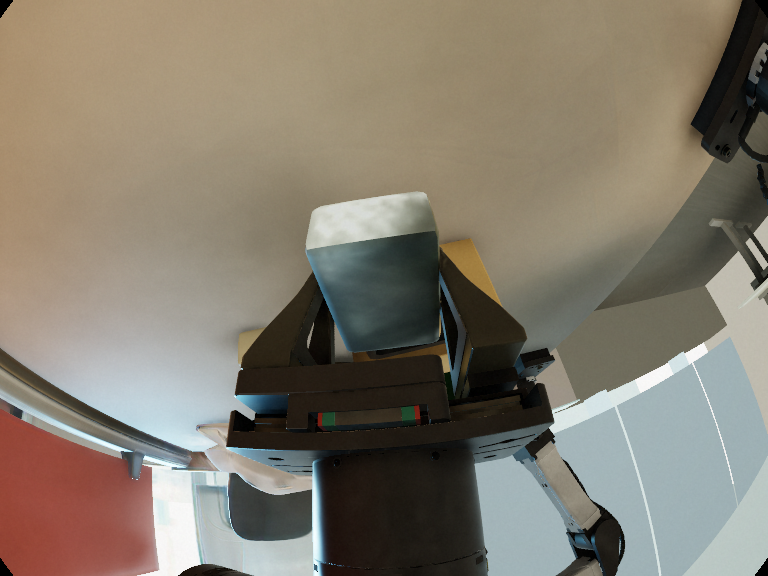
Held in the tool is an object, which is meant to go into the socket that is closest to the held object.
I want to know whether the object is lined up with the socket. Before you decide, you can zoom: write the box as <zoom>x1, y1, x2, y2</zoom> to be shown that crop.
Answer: <zoom>240, 140, 530, 430</zoom>
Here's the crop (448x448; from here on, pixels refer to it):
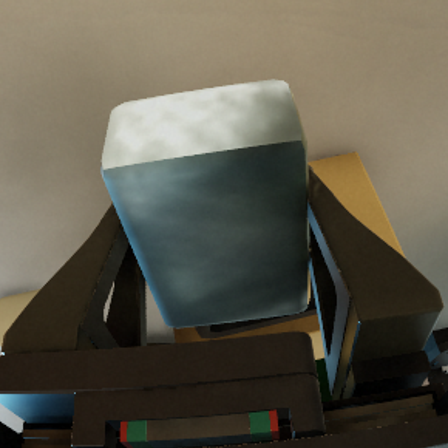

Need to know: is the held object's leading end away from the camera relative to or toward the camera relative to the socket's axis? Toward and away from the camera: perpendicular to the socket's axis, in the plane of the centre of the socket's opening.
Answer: Toward

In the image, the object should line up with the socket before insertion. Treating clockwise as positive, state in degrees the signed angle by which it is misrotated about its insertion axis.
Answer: +7°

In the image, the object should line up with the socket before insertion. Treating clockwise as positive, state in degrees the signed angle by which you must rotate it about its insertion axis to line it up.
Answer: -7°

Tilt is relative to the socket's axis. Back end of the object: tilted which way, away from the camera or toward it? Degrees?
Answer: Away from the camera, 8°

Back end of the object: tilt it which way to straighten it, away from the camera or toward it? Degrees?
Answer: Toward the camera, 8°

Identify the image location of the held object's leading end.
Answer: x=234, y=290

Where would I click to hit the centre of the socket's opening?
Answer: x=263, y=283

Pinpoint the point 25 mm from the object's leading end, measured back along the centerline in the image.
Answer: x=226, y=249

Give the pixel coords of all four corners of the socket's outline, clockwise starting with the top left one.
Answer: x=192, y=264, x=316, y=235, x=339, y=303, x=205, y=335

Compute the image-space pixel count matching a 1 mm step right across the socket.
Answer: 2.3

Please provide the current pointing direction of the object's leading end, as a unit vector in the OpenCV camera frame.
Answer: [0.14, 0.66, 0.74]

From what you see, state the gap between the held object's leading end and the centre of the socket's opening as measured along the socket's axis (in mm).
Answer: 17.3

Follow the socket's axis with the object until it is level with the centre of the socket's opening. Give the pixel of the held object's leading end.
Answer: x=239, y=308

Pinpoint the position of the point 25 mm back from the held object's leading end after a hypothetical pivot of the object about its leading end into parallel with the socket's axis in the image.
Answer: x=226, y=257
